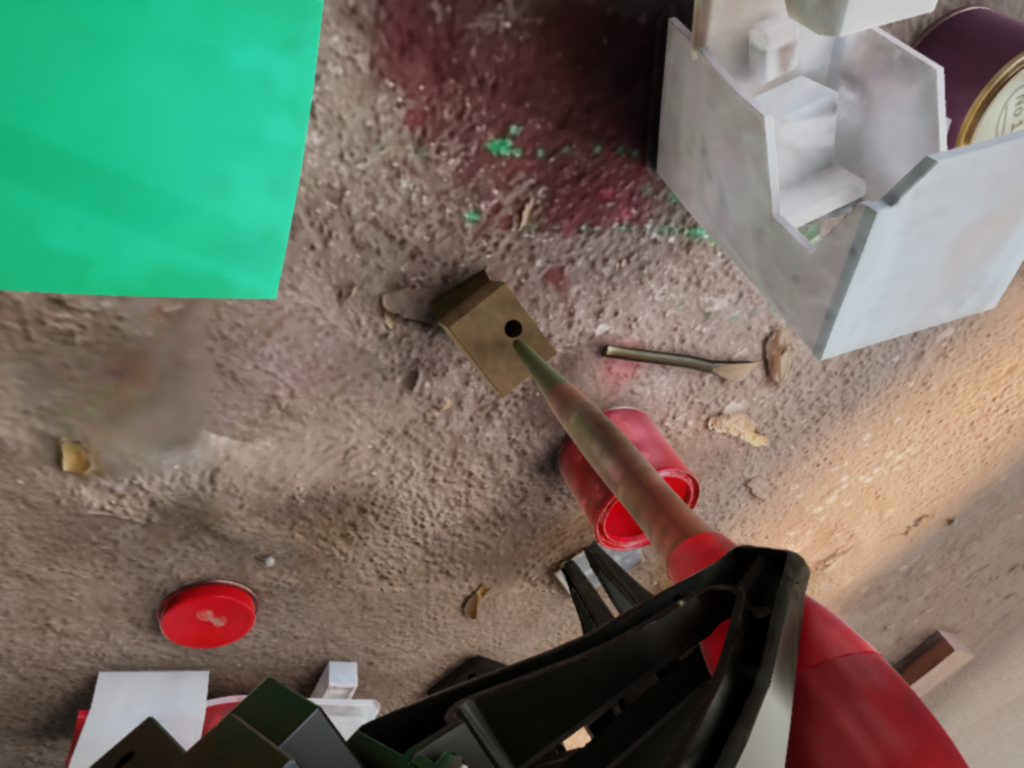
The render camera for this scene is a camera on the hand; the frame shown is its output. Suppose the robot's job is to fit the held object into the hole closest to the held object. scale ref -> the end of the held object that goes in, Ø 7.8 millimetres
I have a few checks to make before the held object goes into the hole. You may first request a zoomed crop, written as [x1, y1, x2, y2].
[460, 280, 560, 380]
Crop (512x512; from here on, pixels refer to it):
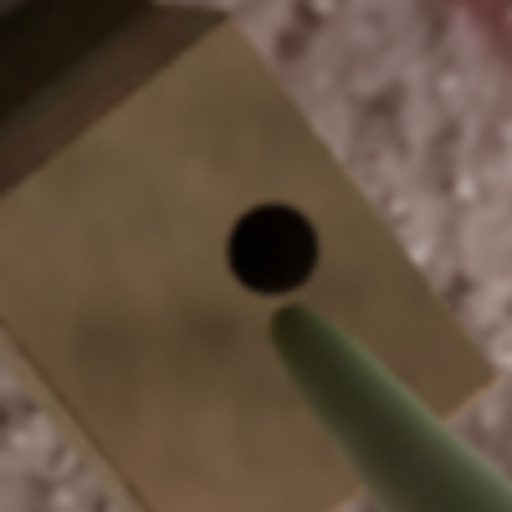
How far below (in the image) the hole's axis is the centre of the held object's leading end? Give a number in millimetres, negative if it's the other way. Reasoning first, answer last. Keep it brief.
Leading end at (286, 319), hole at (273, 249)
Gap along the axis ≈ 6.0 mm
Pushed straight in, it lands at (273, 313)
Its miss has a component of 64.1 px down in the image
Scale that way ≈ 9.72 px/mm
Offset = 64.1 / 9.72 = 6.6 mm
Final answer: 6.6
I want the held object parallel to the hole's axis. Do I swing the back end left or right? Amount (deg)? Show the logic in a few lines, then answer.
Leading end at (286, 319)
50 mm back along its center line: (375, 423)
If it were straight, that would be at (416, 377)
The difference has a component of 40.7 px left
At about 10.87 px/mm, that's 40.7 / 10.87 = 3.7 mm
Its back end leans asin(3.7 / 50) = 4° that way, so its leading end points right
Final answer: Right, 4°
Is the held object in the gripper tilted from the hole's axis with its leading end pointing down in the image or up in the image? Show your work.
Leading end at (286, 319)
50 mm back along its center line: (375, 423)
If it were straight, that would be at (416, 377)
The difference has a component of 44.8 px down in the image
At about 11.16 px/mm, that's 44.8 / 11.16 = 4.0 mm
Its back end leans asin(4.0 / 50) = 5° that way, so its leading end points up in the image
Final answer: Up
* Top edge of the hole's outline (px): (273, 203)
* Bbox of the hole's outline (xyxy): [227, 203, 318, 296]
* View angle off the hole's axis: 14°
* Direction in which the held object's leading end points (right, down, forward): [-0.15, -0.24, 0.96]
